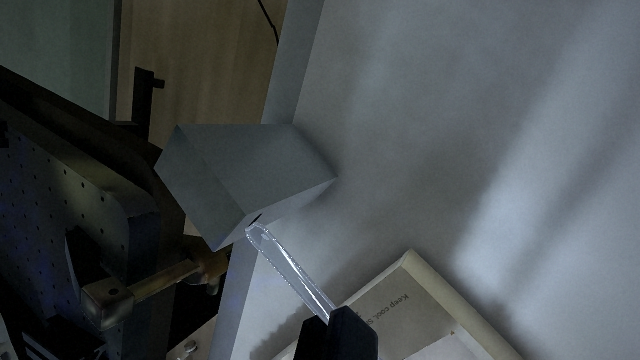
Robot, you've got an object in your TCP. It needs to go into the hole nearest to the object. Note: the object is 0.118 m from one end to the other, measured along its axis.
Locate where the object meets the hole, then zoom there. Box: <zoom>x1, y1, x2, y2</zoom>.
<zoom>210, 200, 350, 340</zoom>
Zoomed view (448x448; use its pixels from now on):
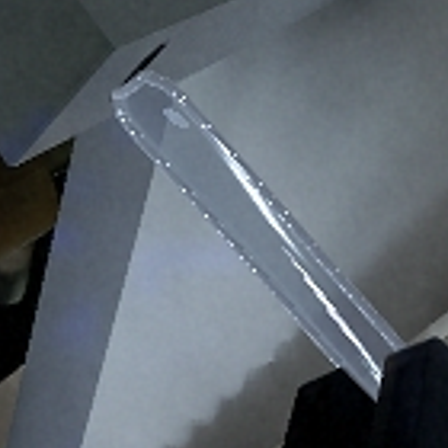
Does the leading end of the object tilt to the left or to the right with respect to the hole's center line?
Left
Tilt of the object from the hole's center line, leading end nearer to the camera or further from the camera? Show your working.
If it were straight, the object would be seen about 78° from end-on
It's seen about 97° from end-on
Its back end leans 97 - 78 = 19° further from the camera, so its leading end points nearer to the camera
Final answer: Nearer
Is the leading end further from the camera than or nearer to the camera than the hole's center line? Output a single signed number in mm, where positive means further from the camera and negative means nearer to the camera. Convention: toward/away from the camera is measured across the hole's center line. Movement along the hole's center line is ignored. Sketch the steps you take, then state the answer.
Leading end at x=125, y=82, hole at x=137, y=71
Gap along the axis ≈ 1.4 mm
Pushed straight in, it lands at x=118, y=72
Its miss has a component of 10.4 px nearer to the camera
Scale that way ≈ 1.77 px/mm
Offset = 10.4 / 1.77 = 5.9 mm
Final answer: -5.9
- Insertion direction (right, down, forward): [-0.64, -0.75, 0.18]
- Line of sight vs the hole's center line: 78°
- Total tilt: 20°
